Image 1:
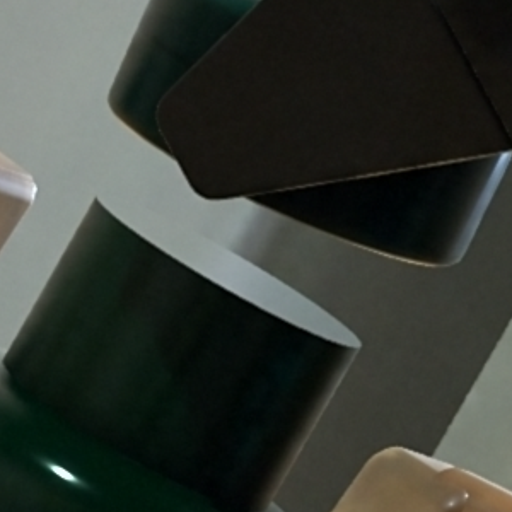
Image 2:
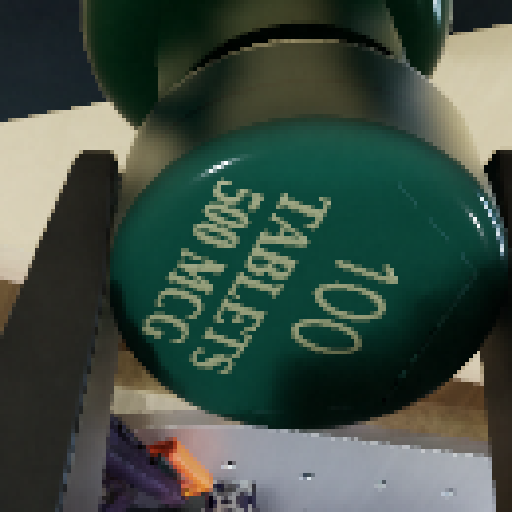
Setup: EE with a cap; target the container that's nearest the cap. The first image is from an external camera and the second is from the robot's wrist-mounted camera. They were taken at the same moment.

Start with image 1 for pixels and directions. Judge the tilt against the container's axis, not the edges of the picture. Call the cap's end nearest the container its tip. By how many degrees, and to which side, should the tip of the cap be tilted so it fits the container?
5° to the left
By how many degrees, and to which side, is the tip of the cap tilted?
5° to the right
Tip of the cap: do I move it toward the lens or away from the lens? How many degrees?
Toward the lens, 3°
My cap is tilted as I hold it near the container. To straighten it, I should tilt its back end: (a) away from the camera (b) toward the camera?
a
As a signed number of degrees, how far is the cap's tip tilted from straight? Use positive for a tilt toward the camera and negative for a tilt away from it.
-3°
